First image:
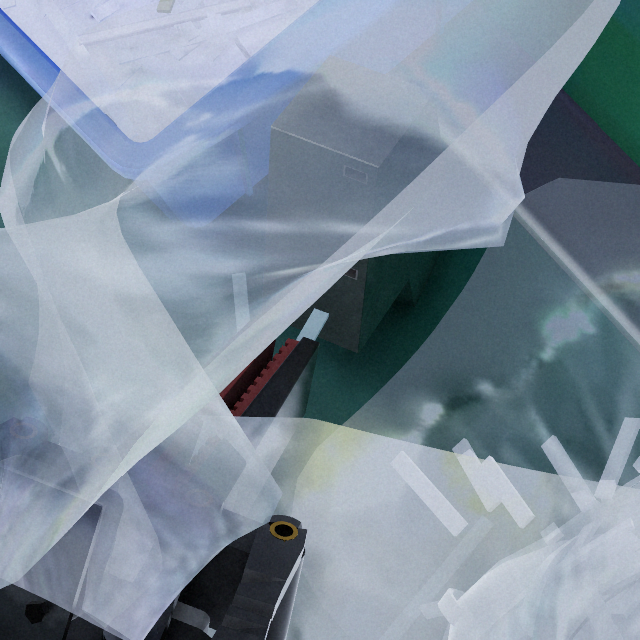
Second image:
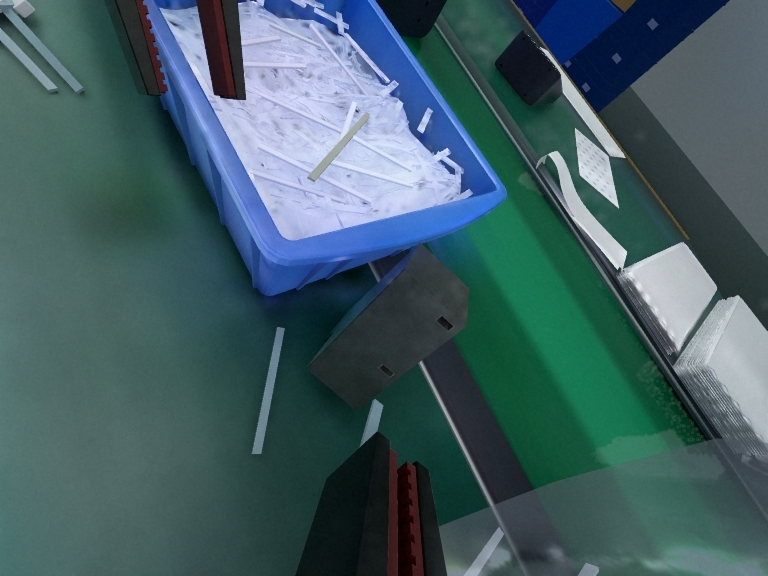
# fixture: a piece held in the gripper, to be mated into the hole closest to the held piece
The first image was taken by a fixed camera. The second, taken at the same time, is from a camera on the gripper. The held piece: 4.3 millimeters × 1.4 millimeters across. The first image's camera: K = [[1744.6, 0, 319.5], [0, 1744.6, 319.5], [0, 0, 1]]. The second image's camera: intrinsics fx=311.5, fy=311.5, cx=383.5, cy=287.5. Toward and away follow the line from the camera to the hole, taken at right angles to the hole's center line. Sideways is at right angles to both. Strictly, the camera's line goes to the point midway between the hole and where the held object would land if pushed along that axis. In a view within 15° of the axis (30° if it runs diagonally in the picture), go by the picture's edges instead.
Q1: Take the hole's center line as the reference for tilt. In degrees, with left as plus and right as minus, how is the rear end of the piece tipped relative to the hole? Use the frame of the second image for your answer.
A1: -5°
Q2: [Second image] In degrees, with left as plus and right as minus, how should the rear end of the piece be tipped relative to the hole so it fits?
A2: +5°
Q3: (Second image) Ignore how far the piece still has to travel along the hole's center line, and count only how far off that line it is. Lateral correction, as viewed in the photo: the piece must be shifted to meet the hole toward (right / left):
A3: Left
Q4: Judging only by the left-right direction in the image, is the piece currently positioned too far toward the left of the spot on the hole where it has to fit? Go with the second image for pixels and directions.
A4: No
